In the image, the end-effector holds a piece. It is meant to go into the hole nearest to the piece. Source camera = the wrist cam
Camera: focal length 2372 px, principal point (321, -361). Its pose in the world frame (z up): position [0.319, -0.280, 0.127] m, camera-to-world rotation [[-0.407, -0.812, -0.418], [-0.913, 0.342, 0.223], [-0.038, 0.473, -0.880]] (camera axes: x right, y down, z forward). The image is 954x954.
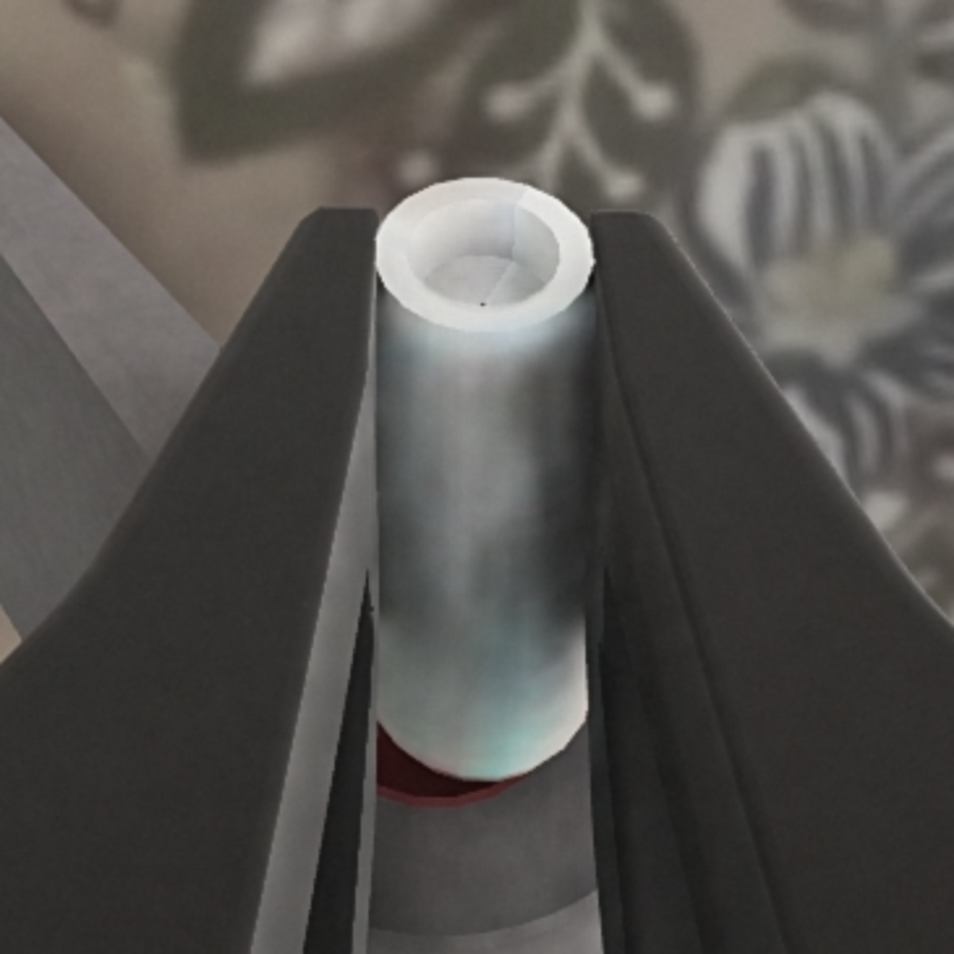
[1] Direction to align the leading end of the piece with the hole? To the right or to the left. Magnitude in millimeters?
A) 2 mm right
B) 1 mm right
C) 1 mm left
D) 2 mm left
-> D

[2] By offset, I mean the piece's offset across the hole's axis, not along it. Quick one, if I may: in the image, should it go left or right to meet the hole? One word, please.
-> left

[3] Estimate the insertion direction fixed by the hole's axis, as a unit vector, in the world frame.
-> [-0.92, 0.38, 0.00]

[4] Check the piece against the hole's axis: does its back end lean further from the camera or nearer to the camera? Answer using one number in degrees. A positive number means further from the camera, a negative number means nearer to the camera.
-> -1

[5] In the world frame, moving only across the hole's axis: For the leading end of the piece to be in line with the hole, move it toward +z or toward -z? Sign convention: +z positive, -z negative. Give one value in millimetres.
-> -2

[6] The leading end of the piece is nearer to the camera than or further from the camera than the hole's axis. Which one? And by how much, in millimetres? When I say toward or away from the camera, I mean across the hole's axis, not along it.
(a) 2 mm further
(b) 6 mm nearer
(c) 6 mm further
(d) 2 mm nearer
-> d

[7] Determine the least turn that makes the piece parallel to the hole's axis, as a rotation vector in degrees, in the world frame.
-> [0, 1, 0]

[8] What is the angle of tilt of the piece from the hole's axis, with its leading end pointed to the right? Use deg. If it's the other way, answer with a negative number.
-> 0

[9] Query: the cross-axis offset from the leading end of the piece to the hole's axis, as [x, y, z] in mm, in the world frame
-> [0.8, 2.0, -2.1]
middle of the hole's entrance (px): (434, 691)
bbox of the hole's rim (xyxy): [316, 593, 551, 797]
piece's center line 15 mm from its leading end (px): (480, 474)
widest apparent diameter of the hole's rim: 235 px
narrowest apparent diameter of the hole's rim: 202 px
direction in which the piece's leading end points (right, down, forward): [0.02, 0.88, 0.48]
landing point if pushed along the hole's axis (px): (478, 728)
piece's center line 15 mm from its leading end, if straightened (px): (479, 471)
